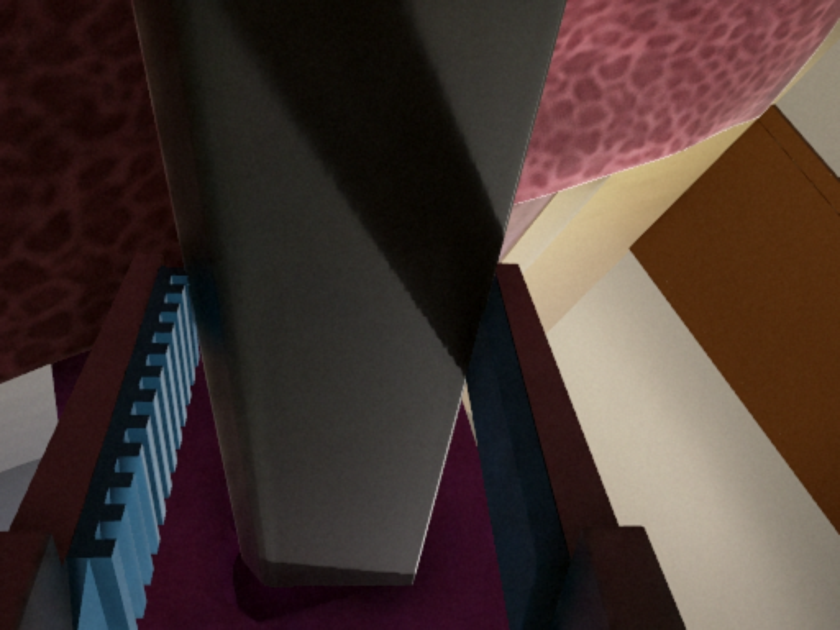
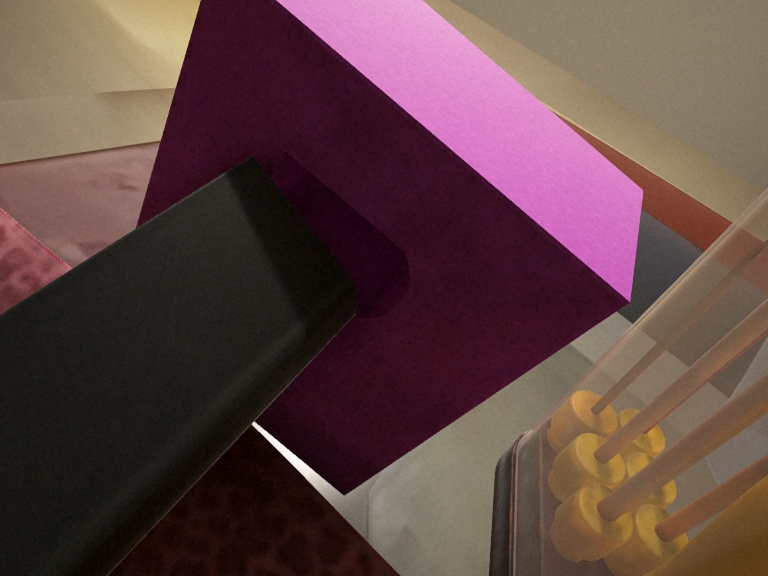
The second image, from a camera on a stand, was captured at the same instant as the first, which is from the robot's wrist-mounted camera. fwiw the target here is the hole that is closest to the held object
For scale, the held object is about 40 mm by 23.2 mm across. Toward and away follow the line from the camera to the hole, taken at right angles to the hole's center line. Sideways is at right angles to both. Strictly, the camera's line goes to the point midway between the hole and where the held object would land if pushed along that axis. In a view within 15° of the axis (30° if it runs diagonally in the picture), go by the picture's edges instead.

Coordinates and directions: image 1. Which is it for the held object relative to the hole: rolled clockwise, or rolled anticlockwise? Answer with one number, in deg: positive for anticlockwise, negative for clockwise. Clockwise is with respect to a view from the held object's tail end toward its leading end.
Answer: -15

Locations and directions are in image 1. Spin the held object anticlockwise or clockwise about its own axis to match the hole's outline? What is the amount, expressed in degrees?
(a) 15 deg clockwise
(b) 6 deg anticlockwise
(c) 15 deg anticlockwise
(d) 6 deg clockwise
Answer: c

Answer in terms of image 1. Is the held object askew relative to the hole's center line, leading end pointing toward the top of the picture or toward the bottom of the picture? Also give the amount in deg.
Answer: 13 deg down

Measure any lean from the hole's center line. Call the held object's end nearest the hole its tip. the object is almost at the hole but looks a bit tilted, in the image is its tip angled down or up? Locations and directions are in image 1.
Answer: its tip is angled down.

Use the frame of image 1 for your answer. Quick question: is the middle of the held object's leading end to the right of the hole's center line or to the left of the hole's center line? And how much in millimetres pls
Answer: 5.2 mm right

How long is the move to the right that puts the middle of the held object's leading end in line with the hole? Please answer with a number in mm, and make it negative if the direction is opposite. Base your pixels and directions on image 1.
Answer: -5.2

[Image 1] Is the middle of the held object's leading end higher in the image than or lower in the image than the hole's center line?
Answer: Higher
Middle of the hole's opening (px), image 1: (305, 554)
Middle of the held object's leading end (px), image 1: (327, 538)
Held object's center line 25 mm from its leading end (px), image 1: (328, 492)
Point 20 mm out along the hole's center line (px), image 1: (303, 541)
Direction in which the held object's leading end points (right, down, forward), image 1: [-0.10, 0.61, 0.79]
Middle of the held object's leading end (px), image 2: (292, 250)
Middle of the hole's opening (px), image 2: (332, 246)
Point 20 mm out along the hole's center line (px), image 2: (286, 290)
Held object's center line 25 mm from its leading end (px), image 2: (208, 320)
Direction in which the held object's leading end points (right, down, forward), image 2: [0.56, -0.59, 0.58]
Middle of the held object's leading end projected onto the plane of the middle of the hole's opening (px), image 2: (312, 232)
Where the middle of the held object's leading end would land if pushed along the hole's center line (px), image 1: (327, 544)

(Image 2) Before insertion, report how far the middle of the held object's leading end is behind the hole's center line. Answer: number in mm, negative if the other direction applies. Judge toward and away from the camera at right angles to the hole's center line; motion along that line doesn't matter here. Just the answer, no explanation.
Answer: +1.9

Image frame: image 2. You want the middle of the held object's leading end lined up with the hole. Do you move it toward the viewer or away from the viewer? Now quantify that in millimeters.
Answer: 1.9 mm toward
